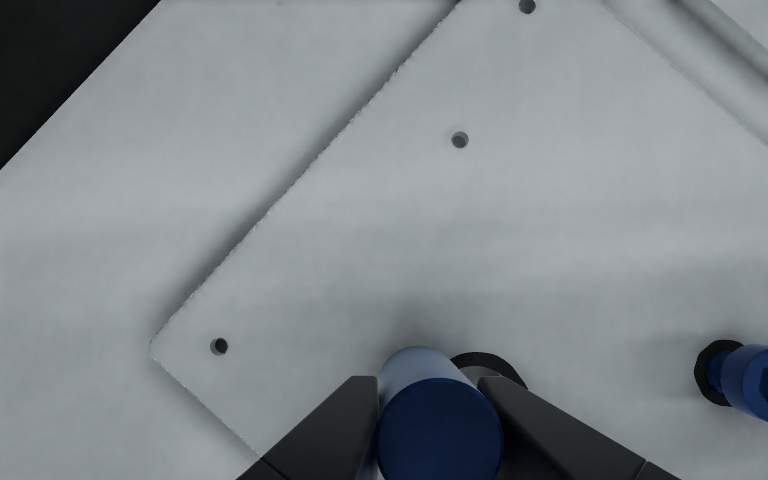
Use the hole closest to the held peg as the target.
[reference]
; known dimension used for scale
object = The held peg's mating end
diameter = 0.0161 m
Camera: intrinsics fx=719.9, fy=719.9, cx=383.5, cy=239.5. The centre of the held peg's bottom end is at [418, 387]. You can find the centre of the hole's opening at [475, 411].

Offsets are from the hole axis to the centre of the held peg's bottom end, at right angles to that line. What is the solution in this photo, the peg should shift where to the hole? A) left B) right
B
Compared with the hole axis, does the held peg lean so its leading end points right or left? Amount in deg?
Right, 1°
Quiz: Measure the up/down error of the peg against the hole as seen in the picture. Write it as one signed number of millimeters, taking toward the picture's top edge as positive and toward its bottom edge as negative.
+5 mm
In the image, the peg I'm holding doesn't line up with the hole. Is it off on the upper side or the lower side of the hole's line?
upper
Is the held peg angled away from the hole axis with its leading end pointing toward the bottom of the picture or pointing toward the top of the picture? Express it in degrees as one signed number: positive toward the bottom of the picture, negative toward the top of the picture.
0
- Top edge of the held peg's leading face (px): [418, 345]
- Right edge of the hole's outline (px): [519, 411]
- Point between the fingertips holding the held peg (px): [417, 409]
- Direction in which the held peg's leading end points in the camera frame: [0.00, 0.07, 1.00]
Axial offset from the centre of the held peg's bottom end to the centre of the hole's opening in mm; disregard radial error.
Can't tell exactly from nearly end-on: roughly 0 to 6 mm. A side view would help.
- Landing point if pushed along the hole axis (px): [418, 387]
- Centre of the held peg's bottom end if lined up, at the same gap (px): [475, 411]
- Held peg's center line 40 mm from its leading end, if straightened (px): [436, 428]
